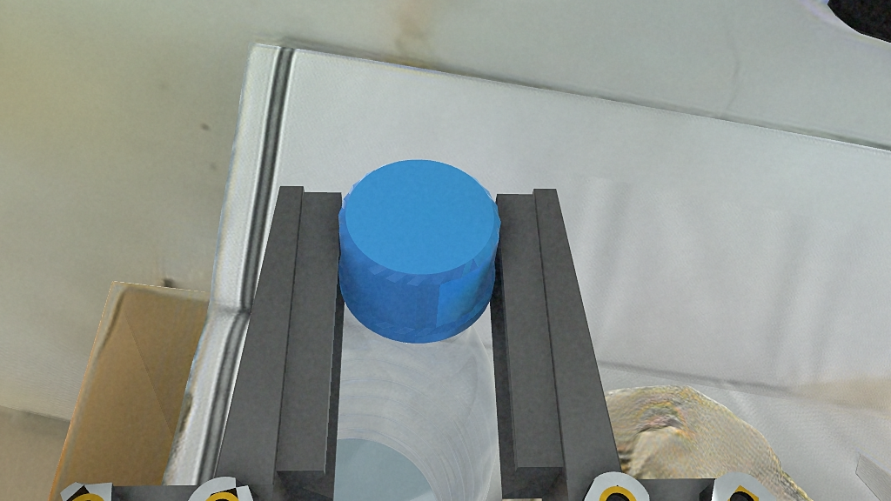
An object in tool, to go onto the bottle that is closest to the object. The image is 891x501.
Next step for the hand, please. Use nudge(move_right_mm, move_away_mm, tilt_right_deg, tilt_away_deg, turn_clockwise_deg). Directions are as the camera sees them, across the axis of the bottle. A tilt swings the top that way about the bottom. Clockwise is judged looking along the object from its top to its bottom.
nudge(2.0, 2.0, 7, 1, 0)
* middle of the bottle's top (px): (421, 293)
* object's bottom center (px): (417, 276)
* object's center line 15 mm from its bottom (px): (419, 232)
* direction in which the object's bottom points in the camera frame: [-0.06, 0.59, 0.80]
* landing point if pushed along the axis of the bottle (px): (410, 298)
